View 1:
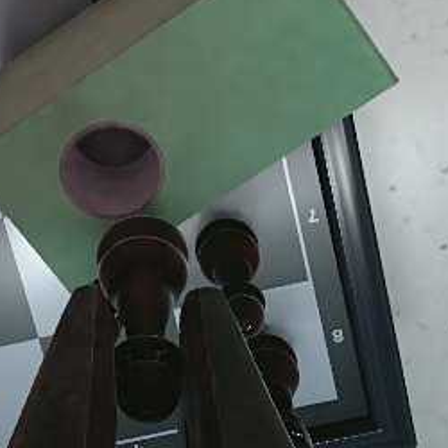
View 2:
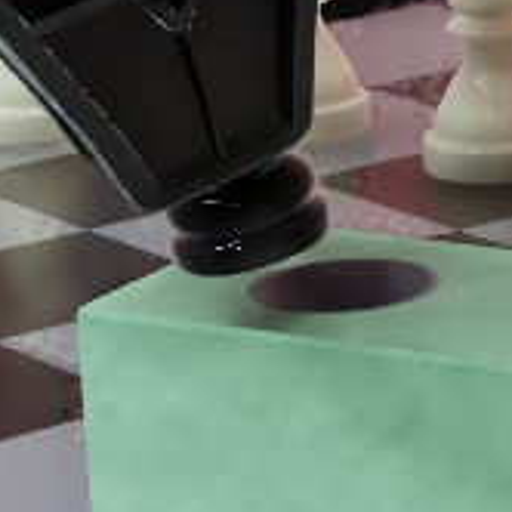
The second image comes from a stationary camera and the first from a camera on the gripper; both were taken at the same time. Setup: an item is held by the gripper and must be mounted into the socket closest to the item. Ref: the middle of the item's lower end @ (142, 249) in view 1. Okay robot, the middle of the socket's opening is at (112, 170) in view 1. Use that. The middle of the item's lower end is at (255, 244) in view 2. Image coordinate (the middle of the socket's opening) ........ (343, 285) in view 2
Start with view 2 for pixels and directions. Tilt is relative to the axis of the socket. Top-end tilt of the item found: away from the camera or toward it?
The top end is tilted 4° toward the camera.

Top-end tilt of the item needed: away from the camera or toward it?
The top end needs tilting 4° away from the camera.

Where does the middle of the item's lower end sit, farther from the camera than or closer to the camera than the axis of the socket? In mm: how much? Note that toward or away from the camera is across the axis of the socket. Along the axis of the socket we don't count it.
6.6 mm closer

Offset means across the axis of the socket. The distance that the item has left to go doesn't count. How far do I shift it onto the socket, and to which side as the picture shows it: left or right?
6.4 mm to the right

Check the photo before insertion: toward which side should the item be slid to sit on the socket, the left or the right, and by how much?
The right, 6.4 mm

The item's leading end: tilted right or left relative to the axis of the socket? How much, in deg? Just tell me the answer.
12° right

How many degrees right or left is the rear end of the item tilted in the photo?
12° left.
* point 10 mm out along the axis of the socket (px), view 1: (111, 210)
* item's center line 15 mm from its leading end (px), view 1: (146, 349)
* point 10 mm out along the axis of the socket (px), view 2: (335, 159)
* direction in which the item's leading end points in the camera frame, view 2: [0.28, 0.90, 0.32]
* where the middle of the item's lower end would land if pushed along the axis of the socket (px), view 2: (260, 316)
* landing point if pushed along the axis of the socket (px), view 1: (141, 225)
